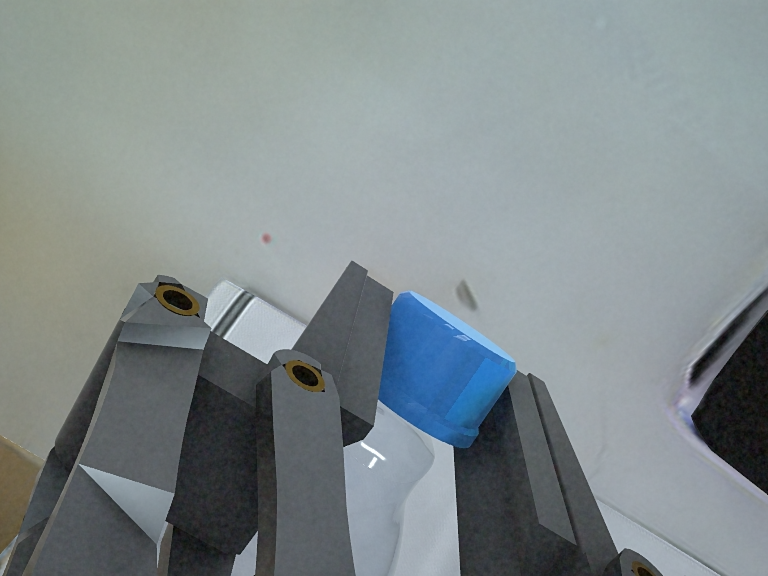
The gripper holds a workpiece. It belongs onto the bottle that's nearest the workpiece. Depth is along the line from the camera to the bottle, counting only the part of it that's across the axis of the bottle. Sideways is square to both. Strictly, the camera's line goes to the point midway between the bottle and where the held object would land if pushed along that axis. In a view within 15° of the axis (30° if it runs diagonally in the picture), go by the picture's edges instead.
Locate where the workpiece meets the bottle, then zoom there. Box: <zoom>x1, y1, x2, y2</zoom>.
<zoom>220, 270, 480, 530</zoom>
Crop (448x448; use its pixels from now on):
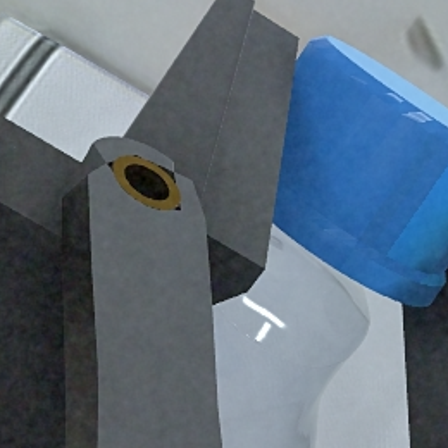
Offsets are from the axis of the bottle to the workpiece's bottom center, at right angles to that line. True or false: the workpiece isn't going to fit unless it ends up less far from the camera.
True
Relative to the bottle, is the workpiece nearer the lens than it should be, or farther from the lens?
Farther
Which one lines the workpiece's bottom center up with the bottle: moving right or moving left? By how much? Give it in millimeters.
0.3 mm left
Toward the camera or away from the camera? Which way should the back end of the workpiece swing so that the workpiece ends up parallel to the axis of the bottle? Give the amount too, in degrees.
22° toward
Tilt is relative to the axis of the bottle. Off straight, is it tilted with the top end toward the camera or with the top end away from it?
Top away
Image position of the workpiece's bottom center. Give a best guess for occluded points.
x=327, y=227
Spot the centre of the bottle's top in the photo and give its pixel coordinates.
x=285, y=276
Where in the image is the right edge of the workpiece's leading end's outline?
x=431, y=301
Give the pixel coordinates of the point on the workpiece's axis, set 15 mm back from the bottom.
x=391, y=133
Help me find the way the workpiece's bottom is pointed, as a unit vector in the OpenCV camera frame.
[-0.55, 0.83, 0.10]
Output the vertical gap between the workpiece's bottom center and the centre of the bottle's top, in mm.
6.7
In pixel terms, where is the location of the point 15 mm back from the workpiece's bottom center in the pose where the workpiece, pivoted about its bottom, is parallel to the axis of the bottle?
x=389, y=148
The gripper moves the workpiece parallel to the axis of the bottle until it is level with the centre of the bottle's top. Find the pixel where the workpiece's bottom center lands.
x=301, y=259
